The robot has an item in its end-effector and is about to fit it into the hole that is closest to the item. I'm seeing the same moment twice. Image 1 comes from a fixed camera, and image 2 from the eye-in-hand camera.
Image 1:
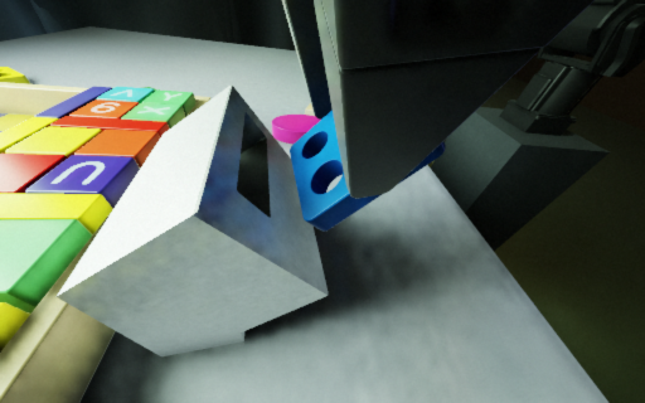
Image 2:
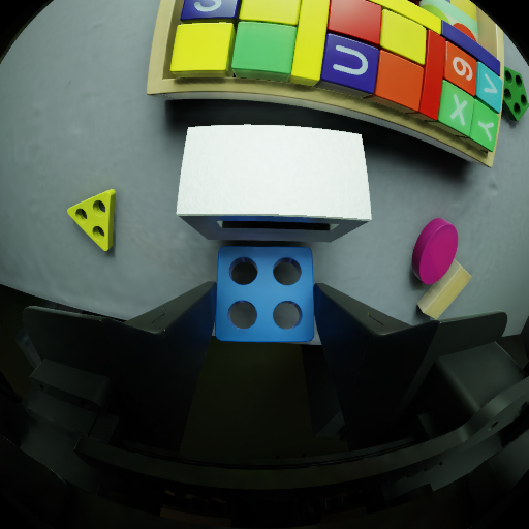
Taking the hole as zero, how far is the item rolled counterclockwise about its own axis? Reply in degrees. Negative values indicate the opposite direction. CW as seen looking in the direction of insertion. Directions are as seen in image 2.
+1
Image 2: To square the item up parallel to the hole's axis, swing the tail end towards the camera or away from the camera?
away
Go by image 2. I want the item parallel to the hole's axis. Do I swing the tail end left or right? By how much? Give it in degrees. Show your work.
Leading end at (265, 248)
30 mm back along its center line: (264, 311)
If it were straight, that would be at (264, 310)
The difference has a component of 0.8 px right
At about 2.12 px/mm, that's 0.8 / 2.12 = 0.4 mm
Its tail end leans asin(0.4 / 30) = 1° that way, so its leading end points left
Answer: left, 1 degree
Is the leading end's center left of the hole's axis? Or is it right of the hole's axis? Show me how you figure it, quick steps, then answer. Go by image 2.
Leading end at (265, 248), hole at (277, 225)
Gap along the axis ≈ 7.6 mm
Pushed straight in, it lands at (265, 233)
Its miss has a component of 12.1 px left
Scale that way ≈ 2.2 px/mm
Offset = 12.1 / 2.2 = 5.5 mm
Answer: left
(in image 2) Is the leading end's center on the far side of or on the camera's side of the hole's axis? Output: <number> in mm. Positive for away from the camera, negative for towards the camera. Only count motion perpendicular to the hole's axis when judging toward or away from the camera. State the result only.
+17.3
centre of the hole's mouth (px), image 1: (255, 156)
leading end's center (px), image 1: (302, 185)
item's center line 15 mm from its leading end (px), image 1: (333, 161)
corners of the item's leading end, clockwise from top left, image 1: (288, 148), (301, 160), (320, 234), (303, 223)
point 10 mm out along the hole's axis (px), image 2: (277, 249)
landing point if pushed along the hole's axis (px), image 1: (285, 194)
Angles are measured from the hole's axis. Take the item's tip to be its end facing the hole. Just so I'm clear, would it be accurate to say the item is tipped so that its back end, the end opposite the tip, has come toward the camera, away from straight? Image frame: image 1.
Yes
